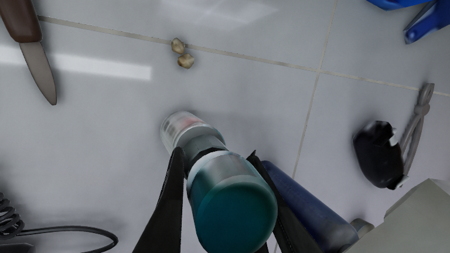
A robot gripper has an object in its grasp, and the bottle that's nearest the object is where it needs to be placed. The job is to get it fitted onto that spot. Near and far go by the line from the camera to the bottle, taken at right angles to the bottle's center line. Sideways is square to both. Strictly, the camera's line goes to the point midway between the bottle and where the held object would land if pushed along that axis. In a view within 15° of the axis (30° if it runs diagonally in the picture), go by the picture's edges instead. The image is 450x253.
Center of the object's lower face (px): (221, 189)
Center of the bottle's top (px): (212, 169)
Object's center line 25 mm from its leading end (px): (235, 227)
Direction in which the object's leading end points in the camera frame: [-0.22, -0.30, 0.93]
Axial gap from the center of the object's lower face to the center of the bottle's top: 19 mm
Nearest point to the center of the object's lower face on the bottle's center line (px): (223, 187)
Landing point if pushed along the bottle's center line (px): (210, 171)

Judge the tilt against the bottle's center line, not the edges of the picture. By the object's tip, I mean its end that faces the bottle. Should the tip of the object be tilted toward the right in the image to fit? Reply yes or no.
no

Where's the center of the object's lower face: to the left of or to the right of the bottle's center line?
Left

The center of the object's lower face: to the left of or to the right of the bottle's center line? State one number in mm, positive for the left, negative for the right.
+1

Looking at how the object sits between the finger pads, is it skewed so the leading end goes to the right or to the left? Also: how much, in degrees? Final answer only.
Right, 2°
